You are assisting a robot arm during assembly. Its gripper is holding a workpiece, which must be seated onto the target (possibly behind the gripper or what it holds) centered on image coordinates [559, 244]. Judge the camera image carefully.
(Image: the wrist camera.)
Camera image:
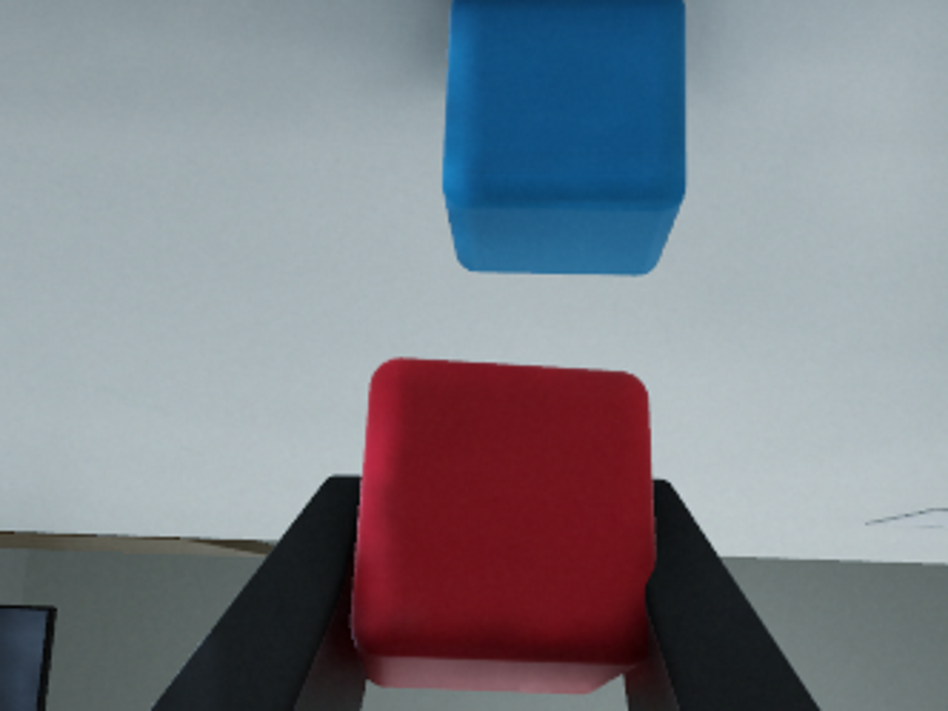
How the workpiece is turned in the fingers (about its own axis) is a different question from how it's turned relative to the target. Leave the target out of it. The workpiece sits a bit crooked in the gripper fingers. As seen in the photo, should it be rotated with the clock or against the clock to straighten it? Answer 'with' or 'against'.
against
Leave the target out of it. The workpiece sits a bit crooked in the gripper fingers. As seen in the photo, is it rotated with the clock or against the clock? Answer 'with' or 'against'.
with
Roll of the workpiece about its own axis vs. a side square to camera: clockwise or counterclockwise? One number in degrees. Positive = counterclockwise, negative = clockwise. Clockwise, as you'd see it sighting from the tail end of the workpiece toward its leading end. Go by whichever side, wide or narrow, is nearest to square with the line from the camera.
-5
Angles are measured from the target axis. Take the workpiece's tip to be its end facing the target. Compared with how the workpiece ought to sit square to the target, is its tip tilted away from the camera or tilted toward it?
Away from the camera
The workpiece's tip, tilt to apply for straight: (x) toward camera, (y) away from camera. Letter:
x
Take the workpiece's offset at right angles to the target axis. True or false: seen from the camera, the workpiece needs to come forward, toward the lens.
False
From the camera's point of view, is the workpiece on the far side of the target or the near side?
The near side
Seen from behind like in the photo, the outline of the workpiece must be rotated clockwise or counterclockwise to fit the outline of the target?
counterclockwise
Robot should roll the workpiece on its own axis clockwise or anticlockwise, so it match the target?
anticlockwise
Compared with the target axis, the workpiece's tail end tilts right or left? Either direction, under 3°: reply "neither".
neither
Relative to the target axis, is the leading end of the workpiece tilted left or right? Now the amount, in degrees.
left, 1°
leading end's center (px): [499, 410]
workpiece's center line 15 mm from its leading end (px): [496, 557]
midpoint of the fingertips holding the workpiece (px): [521, 494]
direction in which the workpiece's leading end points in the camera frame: [0.03, -0.93, 0.38]
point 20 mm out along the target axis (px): [555, 410]
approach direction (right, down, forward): [0.03, -0.98, 0.18]
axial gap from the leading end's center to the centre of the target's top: 23 mm
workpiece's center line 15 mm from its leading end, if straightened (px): [494, 561]
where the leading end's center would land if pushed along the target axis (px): [507, 196]
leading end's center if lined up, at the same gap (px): [555, 435]
